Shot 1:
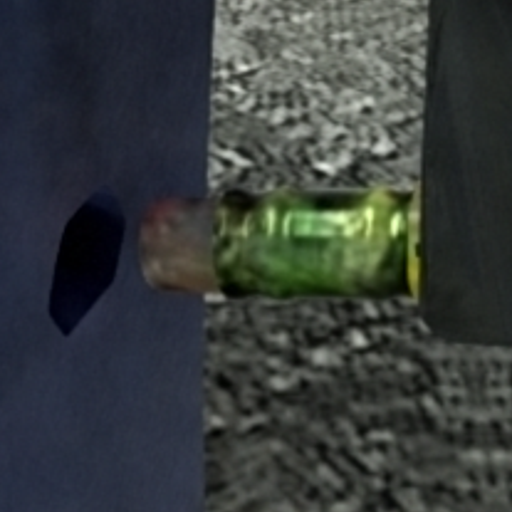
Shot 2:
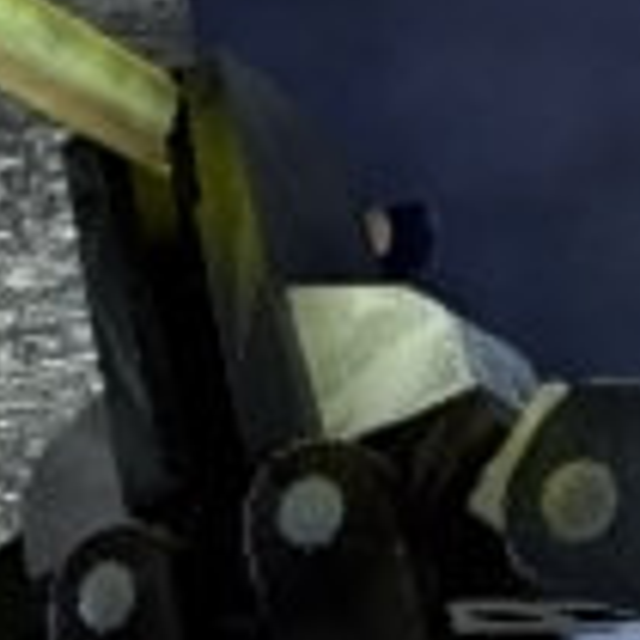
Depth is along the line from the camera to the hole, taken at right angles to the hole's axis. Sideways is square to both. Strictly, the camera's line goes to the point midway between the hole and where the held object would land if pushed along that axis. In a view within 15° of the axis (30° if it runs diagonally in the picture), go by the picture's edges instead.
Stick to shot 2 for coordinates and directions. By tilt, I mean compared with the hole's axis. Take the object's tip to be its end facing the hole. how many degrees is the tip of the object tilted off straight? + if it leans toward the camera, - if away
-9°
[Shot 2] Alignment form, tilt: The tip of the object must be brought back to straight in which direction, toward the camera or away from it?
The tip must be brought back 9° toward the camera.
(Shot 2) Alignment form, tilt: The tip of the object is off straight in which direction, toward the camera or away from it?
The tip is off straight by 9° away from the camera.
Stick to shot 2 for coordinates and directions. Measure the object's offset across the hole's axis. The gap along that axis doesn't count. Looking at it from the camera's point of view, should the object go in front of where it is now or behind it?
behind
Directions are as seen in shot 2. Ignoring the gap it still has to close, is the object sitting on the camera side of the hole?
Yes
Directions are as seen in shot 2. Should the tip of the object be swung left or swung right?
It should be swung left.
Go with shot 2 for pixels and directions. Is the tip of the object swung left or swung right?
It's swung right.
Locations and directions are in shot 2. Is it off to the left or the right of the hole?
left
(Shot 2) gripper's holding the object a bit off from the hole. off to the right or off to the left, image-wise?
to the left
